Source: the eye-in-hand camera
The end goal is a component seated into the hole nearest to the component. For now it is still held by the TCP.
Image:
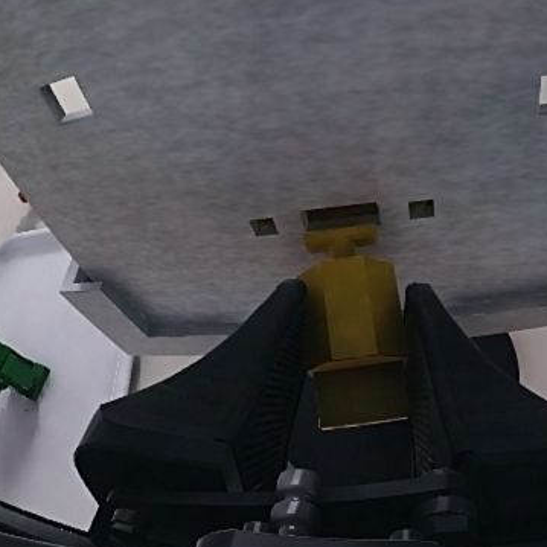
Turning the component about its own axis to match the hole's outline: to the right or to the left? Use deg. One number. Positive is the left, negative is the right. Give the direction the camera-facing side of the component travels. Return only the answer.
4
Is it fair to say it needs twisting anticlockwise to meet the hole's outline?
Yes
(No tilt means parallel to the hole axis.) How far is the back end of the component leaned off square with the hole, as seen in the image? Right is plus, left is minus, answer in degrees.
8°
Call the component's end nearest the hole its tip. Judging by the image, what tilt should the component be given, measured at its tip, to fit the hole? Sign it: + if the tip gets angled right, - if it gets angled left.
8°
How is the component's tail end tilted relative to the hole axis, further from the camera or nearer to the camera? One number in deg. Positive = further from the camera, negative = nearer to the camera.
13
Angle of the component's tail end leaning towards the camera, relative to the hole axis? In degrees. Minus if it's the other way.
-13
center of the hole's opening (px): (340, 218)
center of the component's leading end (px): (340, 231)
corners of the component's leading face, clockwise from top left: (302, 230), (375, 220), (376, 231), (306, 241)
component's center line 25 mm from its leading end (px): (351, 317)
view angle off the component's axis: 63°
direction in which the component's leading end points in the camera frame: [-0.13, -0.85, 0.51]
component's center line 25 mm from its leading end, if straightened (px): (338, 308)
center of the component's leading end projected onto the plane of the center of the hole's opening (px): (340, 219)
